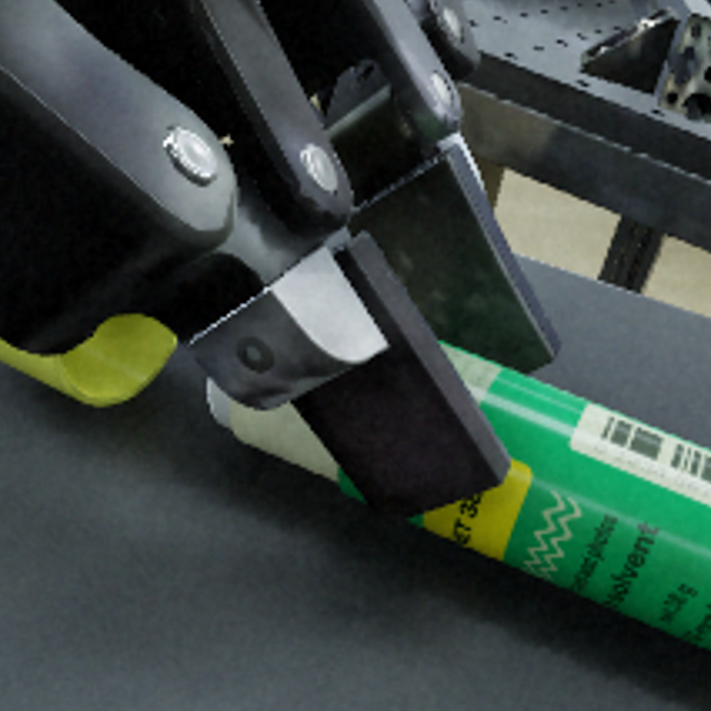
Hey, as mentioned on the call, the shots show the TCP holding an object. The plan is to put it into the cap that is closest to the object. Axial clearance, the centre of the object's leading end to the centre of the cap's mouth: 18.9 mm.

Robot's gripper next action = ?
Swing the object's rear end 3 degrees down in the image and 3 degrees toward the camera, pivoting on its leading end. Shift the object 3.4 mm down in the image and 6.8 mm toward the camera. Then slide it straight in.
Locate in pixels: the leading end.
[248, 358]
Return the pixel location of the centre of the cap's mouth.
[125, 321]
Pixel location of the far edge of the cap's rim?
[172, 343]
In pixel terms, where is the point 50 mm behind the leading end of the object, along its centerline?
[515, 470]
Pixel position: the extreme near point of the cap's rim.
[68, 295]
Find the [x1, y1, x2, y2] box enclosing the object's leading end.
[205, 288, 285, 426]
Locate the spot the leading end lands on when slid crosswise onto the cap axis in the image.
[220, 367]
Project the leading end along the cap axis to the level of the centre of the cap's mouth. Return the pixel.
[157, 314]
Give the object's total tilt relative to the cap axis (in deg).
5 degrees
